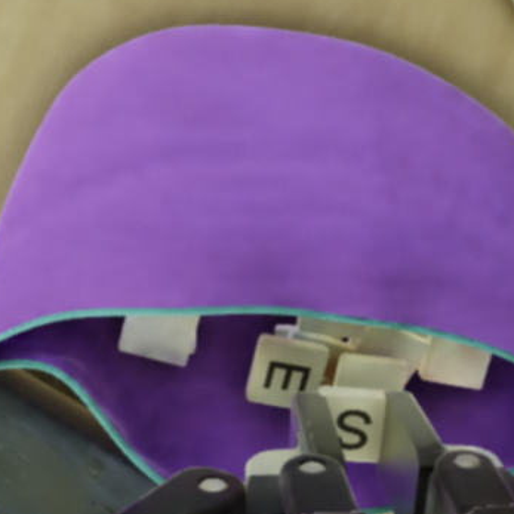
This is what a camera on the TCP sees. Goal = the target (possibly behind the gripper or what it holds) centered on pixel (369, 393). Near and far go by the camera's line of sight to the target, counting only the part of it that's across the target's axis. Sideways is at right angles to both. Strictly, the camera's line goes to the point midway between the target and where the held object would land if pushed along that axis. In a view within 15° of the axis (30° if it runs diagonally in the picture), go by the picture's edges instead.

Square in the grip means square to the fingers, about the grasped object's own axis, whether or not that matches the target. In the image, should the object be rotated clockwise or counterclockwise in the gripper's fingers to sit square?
counterclockwise
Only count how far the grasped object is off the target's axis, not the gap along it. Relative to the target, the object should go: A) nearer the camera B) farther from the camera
B
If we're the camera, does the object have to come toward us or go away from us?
away from us
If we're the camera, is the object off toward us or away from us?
toward us
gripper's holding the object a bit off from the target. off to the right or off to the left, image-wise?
to the left
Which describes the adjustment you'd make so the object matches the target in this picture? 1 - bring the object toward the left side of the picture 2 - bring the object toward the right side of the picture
2
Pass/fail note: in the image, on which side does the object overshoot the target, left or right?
Left
